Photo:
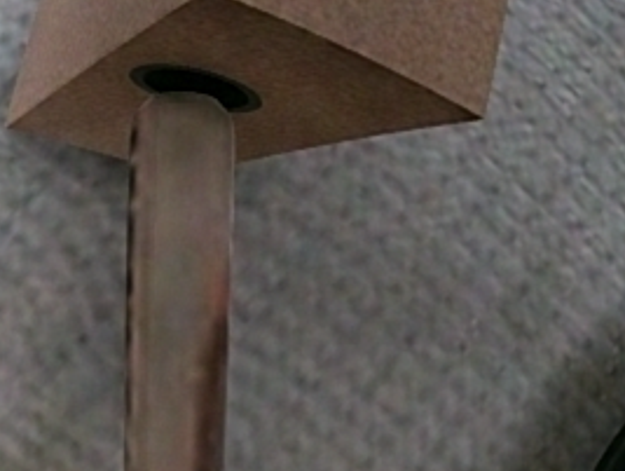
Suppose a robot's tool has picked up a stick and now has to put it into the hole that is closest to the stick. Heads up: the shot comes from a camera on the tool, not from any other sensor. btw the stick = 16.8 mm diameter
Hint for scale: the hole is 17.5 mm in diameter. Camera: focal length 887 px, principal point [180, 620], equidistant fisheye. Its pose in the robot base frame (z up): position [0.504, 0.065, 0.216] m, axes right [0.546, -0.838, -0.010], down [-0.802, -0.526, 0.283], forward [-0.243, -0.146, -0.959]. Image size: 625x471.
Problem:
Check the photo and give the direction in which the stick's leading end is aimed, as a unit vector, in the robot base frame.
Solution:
[0.85, 0.53, -0.02]
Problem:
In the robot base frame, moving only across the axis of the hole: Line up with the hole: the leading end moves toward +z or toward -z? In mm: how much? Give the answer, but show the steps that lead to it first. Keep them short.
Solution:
Move to the right ≈ 1.5 mm, along [0.34, -0.94, -0.07]
Move away from the viewer ≈ -1.0 mm, along [-0.02, 0.07, -1.00]
z: 1.5 × -0.07 + -1.0 × -1.0 = 0.9 mm
=> 0.9 mm +z
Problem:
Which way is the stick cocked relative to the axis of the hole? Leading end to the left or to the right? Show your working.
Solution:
Leading end at [182, 102]
50 mm back along its center line: [175, 402]
If it were straight, that would be at [111, 395]
The difference has a component of 63.5 px to the right
At about 6.23 px/mm, that's 63.5 / 6.23 = 10.2 mm
Its back end leans asin(10.2 / 50) = 12° that way, so its leading end points to the left
=> Left
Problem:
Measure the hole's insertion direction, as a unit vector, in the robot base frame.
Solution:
[0.94, 0.34, 0.00]
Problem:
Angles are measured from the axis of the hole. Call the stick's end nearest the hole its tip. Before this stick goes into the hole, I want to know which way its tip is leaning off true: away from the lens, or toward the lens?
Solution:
Away from the lens
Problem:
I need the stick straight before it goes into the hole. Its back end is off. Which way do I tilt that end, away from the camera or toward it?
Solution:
Away from the camera.
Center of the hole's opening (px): [195, 89]
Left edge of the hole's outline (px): [142, 77]
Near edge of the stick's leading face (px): [185, 89]
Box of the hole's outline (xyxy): [142, 69, 249, 108]
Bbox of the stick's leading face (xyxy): [140, 89, 225, 114]
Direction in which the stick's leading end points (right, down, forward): [0.02, -0.96, -0.27]
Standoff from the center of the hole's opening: 2.4 mm
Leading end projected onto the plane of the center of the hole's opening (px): [186, 88]
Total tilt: 12°
